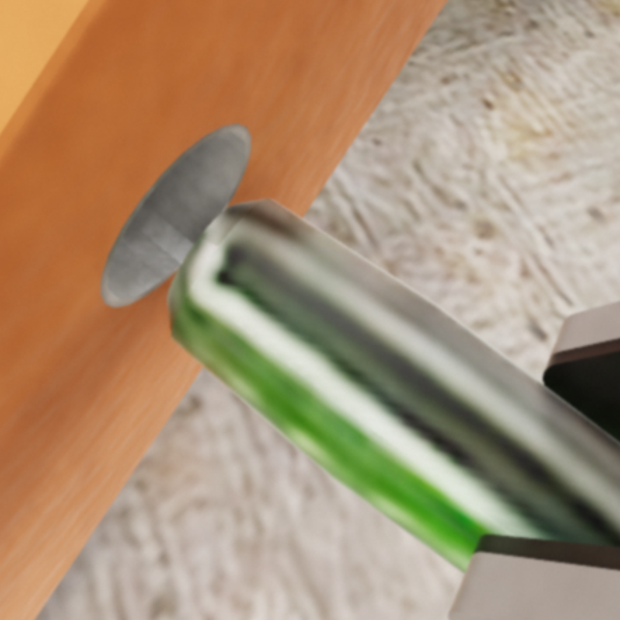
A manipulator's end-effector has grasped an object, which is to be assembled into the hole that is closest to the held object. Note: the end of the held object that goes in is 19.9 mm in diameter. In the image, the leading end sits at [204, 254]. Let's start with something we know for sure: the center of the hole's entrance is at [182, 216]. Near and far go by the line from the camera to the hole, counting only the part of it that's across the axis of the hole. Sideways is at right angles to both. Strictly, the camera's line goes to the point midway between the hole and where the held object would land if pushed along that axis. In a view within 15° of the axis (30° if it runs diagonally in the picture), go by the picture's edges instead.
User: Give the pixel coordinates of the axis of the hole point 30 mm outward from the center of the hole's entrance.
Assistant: [401, 392]
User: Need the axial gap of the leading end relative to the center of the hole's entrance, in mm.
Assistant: 3.9 mm
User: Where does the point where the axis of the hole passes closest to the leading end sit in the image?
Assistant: [207, 236]
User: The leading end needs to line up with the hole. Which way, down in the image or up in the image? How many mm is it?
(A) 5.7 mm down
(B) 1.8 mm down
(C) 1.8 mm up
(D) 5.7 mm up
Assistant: C
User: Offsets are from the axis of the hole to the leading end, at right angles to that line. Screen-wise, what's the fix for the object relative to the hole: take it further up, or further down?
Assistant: Take it further up on the screen.
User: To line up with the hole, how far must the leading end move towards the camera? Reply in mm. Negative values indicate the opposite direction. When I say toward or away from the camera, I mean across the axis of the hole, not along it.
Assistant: 3.6
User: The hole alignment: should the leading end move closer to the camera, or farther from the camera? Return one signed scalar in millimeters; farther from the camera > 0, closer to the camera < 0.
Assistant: -3.6
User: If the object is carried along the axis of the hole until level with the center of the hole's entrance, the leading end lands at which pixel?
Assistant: [180, 234]
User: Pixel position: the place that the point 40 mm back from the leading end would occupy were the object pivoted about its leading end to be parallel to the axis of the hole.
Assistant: [512, 506]
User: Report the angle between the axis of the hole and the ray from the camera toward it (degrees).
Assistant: 70 degrees
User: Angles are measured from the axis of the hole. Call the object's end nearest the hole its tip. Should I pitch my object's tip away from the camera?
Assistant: Yes.
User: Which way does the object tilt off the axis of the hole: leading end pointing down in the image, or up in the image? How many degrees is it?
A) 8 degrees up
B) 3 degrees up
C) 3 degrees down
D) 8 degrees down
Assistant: C
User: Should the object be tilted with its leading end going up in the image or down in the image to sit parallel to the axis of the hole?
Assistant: Up
